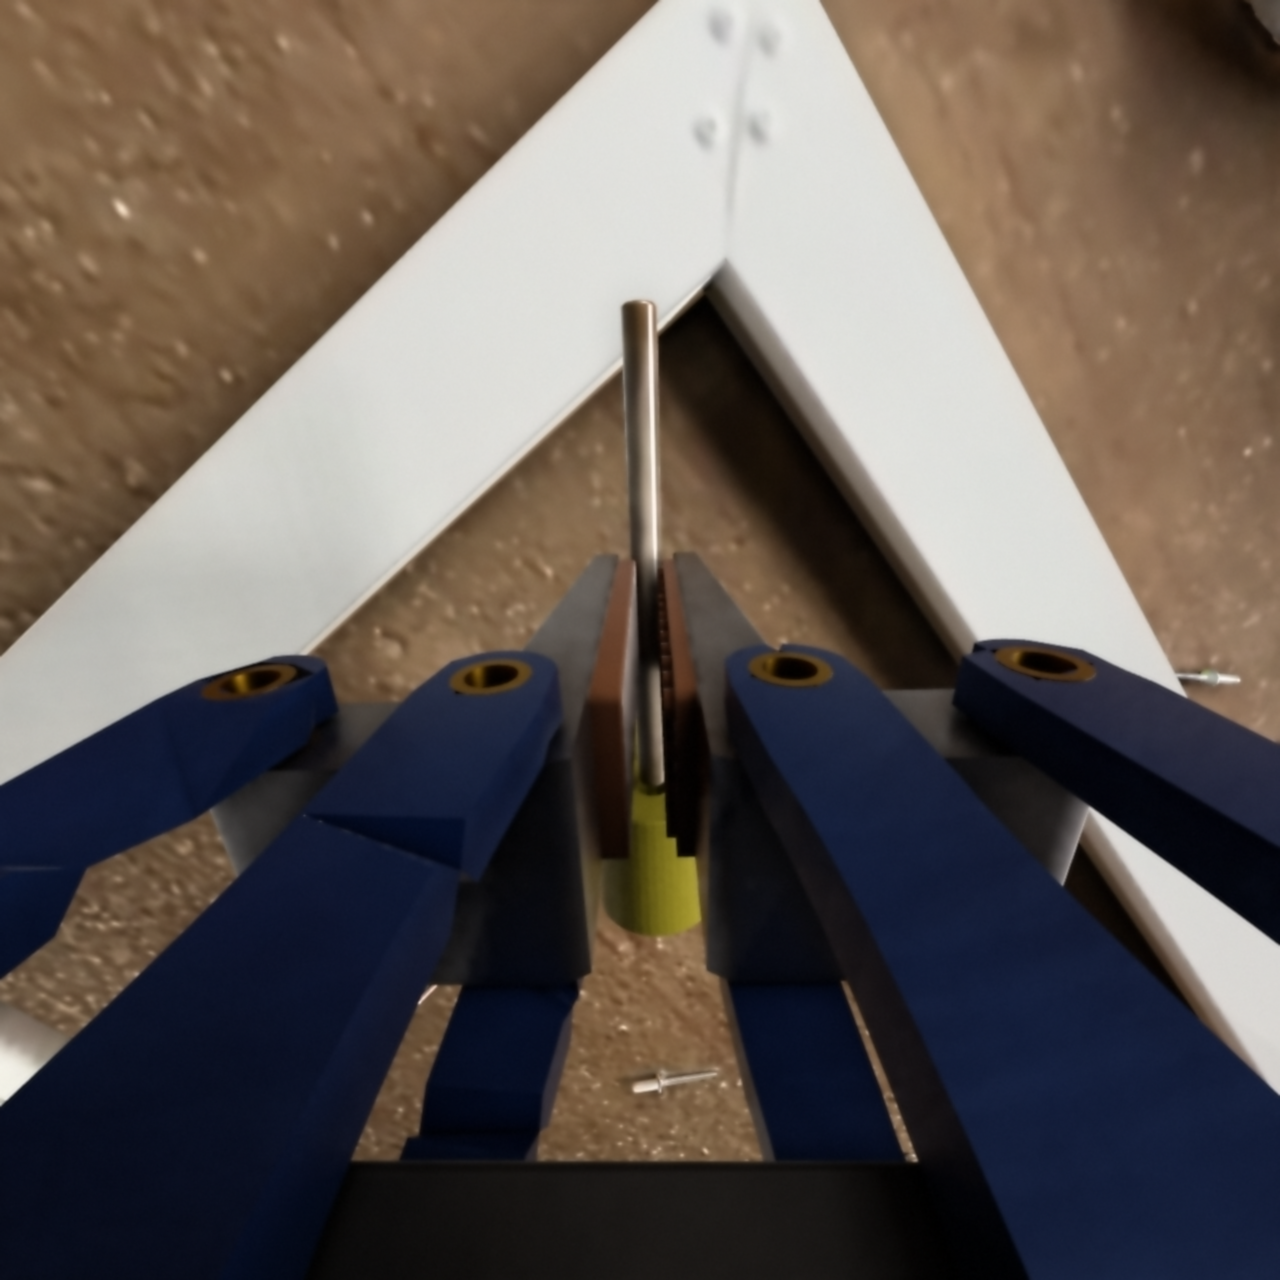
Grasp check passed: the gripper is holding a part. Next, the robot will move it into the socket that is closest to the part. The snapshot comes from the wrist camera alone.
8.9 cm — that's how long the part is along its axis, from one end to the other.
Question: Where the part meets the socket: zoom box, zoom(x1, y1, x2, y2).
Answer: zoom(560, 650, 760, 850)
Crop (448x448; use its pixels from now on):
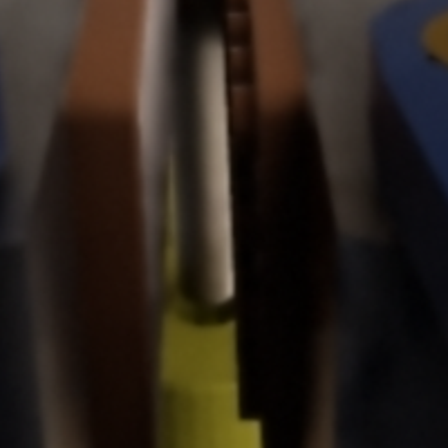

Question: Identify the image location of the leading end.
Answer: (206, 290)

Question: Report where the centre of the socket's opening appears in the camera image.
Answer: (207, 306)

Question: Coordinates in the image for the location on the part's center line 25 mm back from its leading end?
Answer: (200, 51)

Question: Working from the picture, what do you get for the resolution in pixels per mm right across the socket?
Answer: 10.3

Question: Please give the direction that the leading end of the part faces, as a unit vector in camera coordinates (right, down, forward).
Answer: [0.03, 0.94, 0.33]

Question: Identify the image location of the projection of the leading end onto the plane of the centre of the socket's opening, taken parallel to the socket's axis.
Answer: (207, 306)

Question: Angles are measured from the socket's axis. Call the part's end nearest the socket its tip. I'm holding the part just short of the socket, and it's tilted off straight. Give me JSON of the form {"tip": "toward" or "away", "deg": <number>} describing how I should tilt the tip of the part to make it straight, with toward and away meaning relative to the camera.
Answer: {"tip": "toward", "deg": 3}
